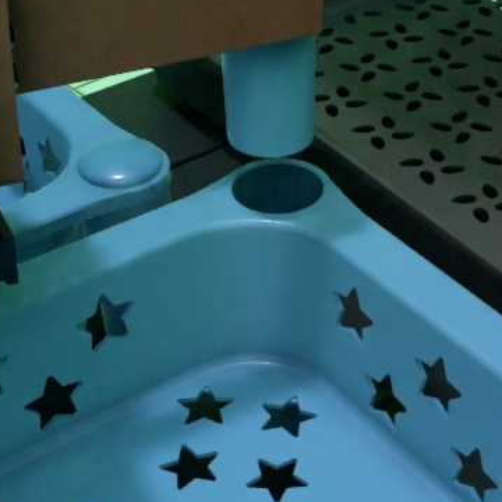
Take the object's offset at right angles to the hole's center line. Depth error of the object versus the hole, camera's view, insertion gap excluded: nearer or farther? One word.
nearer

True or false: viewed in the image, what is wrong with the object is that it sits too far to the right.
False
